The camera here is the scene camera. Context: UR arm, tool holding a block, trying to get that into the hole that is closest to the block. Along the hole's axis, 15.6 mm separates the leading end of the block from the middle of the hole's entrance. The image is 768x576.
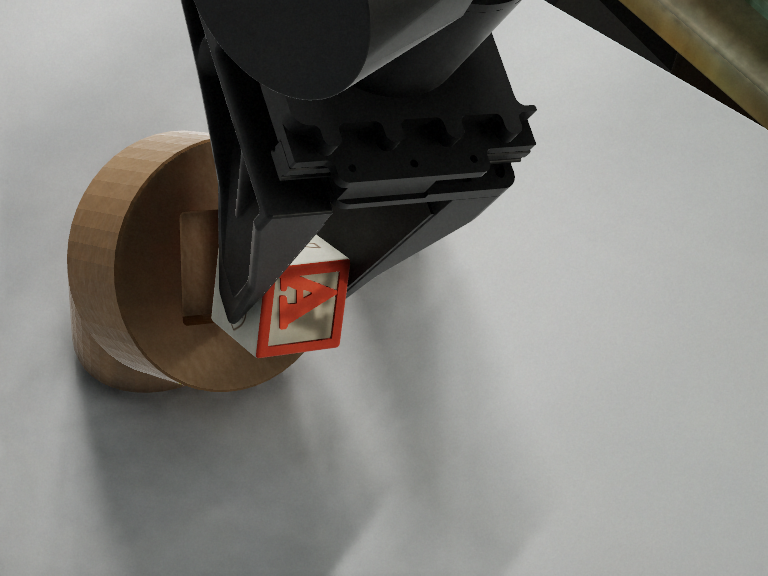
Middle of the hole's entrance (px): (231, 264)
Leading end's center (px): (256, 271)
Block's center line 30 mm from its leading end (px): (303, 309)
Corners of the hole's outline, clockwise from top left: (179, 212), (278, 204), (281, 315), (182, 327)
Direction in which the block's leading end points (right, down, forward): [-0.52, -0.39, 0.76]
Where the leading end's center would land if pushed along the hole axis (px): (232, 266)
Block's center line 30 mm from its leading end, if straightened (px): (305, 281)
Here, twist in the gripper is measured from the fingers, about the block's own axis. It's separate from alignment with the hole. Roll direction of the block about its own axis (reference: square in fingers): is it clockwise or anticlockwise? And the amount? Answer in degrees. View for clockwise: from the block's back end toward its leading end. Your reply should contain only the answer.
Anticlockwise, 1 degree
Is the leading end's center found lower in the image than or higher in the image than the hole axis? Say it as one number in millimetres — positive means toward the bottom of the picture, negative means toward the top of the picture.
0.4
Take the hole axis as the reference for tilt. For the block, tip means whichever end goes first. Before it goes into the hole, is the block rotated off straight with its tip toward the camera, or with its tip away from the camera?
It's rotated with its tip toward the camera.
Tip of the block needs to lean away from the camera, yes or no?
Yes
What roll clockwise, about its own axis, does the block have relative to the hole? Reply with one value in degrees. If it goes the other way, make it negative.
-1
